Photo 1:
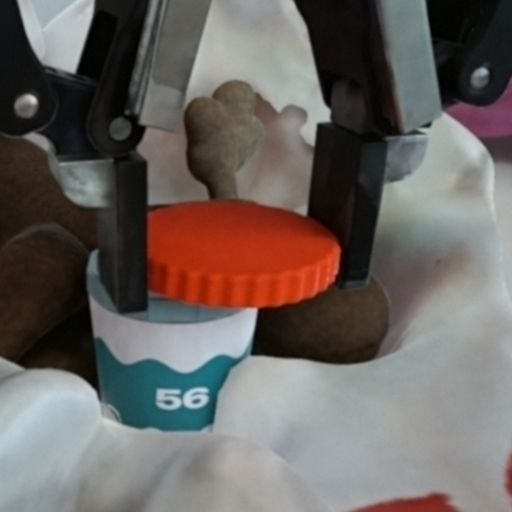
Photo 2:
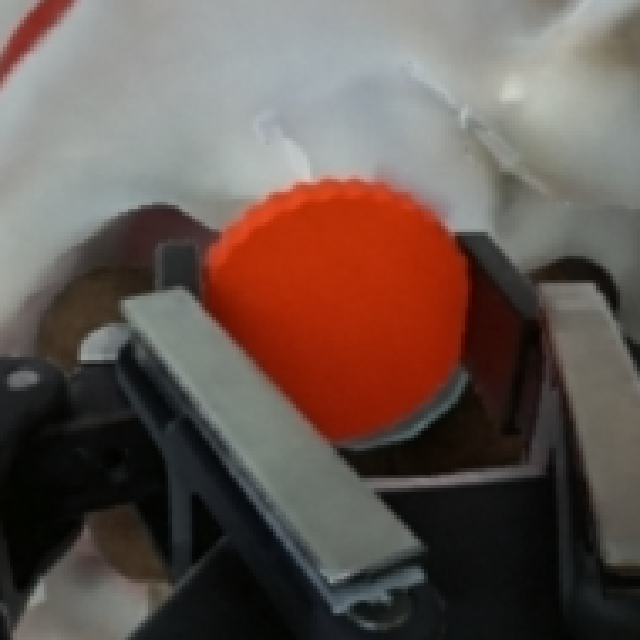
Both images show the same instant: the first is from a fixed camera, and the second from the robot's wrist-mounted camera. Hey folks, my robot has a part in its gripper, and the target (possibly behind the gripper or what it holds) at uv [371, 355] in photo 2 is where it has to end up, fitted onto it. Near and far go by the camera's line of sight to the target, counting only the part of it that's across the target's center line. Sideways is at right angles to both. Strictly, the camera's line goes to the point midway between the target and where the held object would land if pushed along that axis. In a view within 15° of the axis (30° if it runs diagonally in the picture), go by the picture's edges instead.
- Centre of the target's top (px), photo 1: [173, 262]
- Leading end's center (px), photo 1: [227, 263]
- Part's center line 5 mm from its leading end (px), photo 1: [228, 245]
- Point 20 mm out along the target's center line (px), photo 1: [175, 189]
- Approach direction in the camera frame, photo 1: [0.03, 0.90, 0.44]
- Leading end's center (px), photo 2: [331, 307]
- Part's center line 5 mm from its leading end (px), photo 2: [335, 320]
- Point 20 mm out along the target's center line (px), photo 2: [395, 411]
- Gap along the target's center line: 4.2 mm
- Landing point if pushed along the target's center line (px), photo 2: [326, 297]
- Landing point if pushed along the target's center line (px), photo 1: [226, 279]
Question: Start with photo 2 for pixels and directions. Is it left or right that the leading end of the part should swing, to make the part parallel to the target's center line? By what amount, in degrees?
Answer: Left, 1°
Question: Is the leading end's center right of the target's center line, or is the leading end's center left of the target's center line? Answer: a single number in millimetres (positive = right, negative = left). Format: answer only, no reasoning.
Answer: -3.4
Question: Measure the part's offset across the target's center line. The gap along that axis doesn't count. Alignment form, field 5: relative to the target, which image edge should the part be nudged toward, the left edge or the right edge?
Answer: Right edge
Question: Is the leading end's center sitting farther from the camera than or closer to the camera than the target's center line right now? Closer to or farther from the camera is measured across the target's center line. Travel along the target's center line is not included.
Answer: Closer
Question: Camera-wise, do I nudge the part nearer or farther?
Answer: farther
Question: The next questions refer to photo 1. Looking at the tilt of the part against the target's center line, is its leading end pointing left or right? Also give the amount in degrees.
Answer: 0°
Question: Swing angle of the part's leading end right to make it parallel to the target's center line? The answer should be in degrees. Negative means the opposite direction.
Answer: 0
